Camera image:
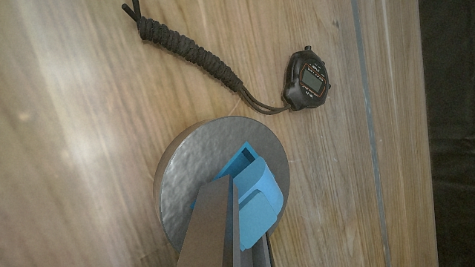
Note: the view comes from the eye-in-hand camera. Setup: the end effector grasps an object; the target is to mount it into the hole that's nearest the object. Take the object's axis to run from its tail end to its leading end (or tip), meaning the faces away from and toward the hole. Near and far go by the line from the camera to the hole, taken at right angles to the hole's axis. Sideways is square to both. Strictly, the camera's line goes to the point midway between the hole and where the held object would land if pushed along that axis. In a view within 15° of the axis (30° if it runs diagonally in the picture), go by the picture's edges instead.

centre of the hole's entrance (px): [238, 189]
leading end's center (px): [244, 193]
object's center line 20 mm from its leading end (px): [261, 208]
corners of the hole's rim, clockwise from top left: [245, 146], [270, 178], [230, 234], [196, 204]
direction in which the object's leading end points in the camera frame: [-0.48, -0.16, 0.86]
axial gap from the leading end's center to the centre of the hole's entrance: 10 mm
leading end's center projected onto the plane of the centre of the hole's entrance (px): [236, 189]

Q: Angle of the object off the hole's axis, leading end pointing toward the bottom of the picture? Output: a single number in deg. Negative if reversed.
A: -9

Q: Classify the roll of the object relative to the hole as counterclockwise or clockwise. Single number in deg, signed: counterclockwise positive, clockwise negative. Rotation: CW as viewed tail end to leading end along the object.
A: -7

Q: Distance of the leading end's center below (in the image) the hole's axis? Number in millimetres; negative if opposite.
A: 1

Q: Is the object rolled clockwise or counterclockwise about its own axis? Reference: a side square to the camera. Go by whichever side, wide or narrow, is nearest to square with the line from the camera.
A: clockwise
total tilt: 9°
